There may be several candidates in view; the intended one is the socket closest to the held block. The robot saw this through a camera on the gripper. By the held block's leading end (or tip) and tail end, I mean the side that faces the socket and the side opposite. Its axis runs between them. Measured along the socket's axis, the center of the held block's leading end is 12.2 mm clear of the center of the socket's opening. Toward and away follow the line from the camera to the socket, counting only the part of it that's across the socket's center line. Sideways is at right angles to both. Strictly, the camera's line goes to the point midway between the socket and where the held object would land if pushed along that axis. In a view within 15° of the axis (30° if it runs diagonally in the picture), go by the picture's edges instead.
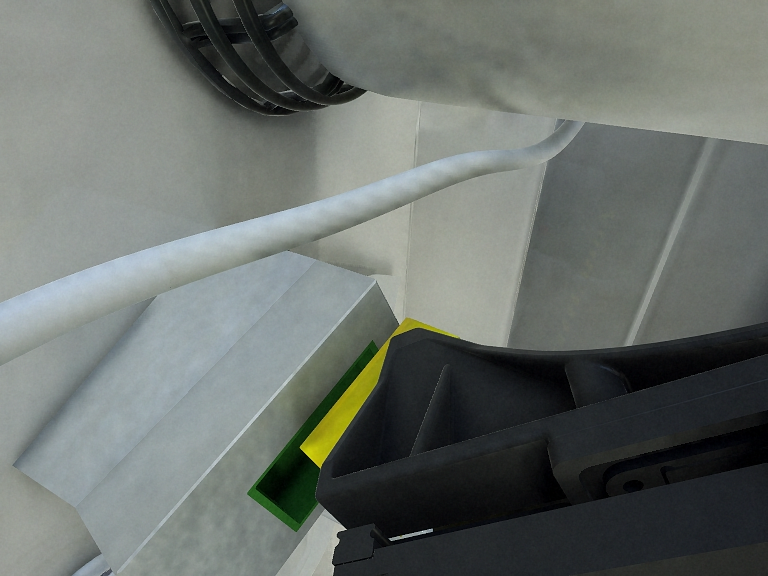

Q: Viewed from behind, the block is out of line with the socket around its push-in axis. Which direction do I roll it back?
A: Clockwise
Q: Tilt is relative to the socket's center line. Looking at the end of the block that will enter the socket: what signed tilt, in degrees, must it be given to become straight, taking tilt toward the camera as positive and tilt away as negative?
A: 15°
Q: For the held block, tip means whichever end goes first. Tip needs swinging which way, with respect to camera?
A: Toward the camera.
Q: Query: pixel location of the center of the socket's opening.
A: (335,435)
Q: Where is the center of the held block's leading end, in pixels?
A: (377,403)
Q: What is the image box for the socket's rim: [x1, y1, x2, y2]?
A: [253, 347, 398, 524]
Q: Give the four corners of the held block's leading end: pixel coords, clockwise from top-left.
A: (405,317), (444,366), (348,492), (297,447)
